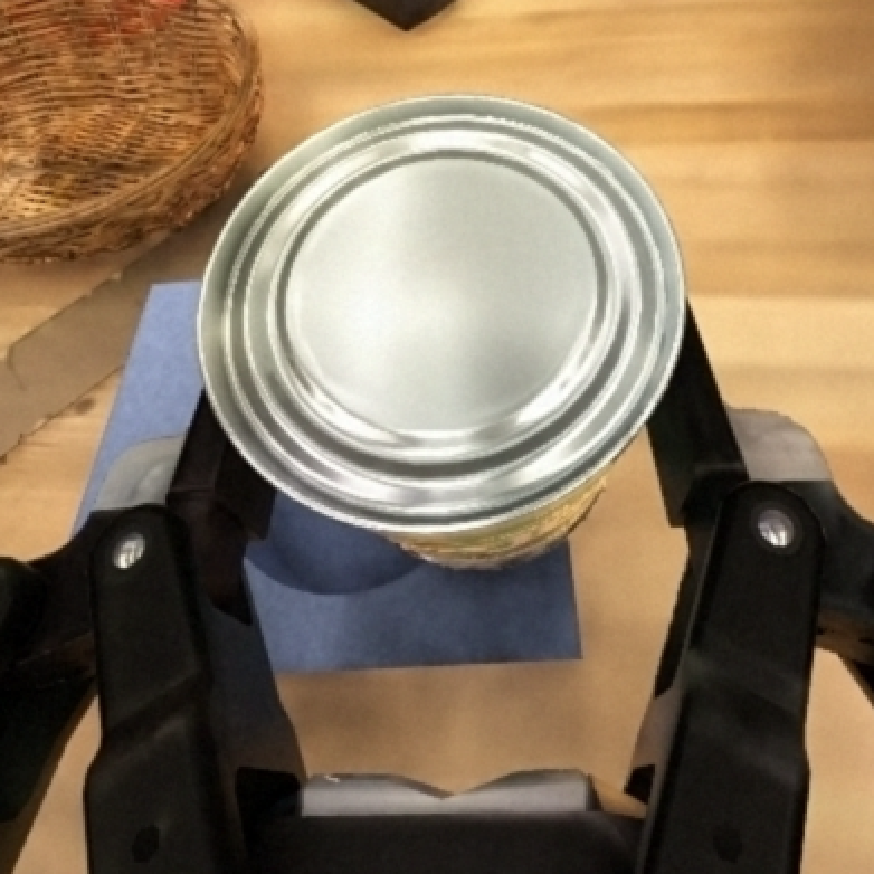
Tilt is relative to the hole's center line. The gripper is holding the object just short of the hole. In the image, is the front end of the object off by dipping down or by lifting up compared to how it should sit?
up
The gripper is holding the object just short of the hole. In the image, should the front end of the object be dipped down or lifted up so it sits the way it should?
down
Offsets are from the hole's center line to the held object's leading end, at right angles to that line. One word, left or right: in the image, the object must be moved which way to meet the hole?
left
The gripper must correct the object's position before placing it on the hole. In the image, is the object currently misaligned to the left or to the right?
To the right
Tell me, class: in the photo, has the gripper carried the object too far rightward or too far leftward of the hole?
It has carried it too far rightward.
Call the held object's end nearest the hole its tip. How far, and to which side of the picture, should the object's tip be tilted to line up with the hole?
2.3° to the right
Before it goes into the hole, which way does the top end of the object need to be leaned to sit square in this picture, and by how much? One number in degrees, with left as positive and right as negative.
2.3°
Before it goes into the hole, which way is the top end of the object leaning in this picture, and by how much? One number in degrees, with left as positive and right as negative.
-2.3°
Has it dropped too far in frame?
No
